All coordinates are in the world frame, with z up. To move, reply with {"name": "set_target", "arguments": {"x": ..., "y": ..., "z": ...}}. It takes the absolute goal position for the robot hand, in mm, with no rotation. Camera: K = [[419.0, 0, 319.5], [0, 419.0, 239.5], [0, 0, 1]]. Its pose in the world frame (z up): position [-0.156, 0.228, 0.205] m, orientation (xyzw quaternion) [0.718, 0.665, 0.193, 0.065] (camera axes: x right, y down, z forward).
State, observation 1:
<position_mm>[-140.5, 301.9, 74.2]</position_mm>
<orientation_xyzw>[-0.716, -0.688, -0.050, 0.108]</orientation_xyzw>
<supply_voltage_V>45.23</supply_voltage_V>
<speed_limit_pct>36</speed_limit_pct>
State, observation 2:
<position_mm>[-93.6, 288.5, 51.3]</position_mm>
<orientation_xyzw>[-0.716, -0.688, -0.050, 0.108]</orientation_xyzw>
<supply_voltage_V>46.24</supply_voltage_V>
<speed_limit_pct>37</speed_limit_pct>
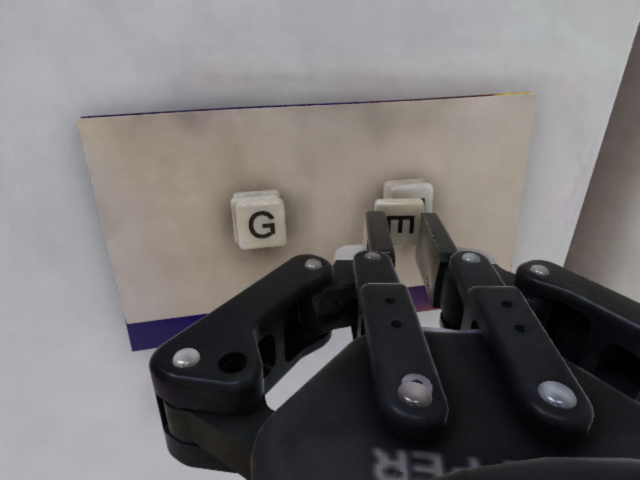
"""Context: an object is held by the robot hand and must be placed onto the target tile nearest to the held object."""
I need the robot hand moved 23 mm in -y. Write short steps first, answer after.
Now at [-93.6, 288.5, 51.3]
Move by [0.0, -23.0, 0.0]
x: -93.6 + 0.0 = -93.6
y: 288.5 - 23.0 = 265.5
z: 51.3 + 0.0 = 51.3
Answer: {"name": "set_target", "arguments": {"x": -93.6, "y": 265.5, "z": 51.3}}
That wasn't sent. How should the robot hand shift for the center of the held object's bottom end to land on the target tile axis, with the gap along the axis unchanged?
{"name": "set_target", "arguments": {"x": -95.0, "y": 299.1, "z": 51.3}}
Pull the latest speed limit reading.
37%
